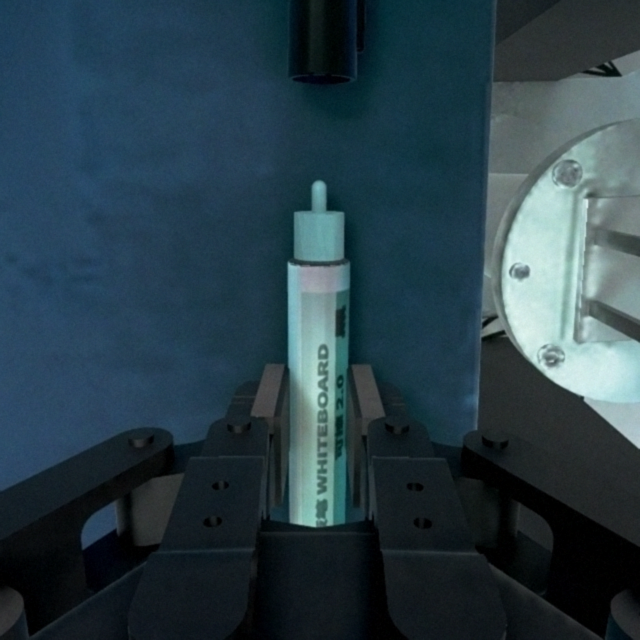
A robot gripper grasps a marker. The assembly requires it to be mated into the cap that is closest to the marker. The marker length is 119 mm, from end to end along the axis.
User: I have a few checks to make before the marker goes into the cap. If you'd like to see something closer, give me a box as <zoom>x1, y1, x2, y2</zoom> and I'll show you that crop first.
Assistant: <zoom>180, 30, 570, 420</zoom>
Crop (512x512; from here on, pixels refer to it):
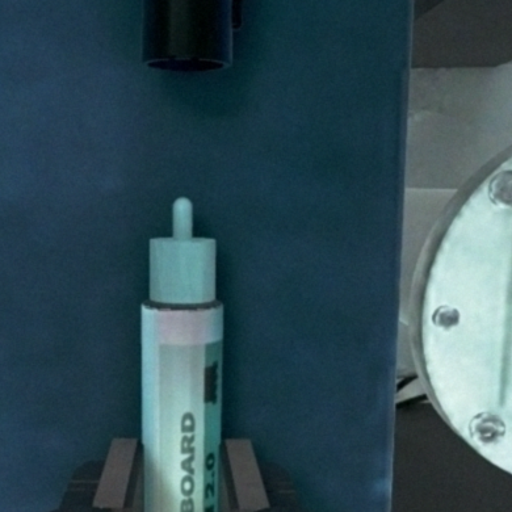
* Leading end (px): (182, 197)
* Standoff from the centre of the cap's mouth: 22.9 mm
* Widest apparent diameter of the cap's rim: 78 px
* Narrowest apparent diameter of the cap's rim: 12 px
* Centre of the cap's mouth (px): (186, 65)
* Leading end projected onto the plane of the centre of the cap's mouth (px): (184, 66)
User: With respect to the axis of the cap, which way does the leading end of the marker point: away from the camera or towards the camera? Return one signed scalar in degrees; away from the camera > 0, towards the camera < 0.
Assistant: 0
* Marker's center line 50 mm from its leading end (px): (181, 449)
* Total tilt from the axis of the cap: 0°
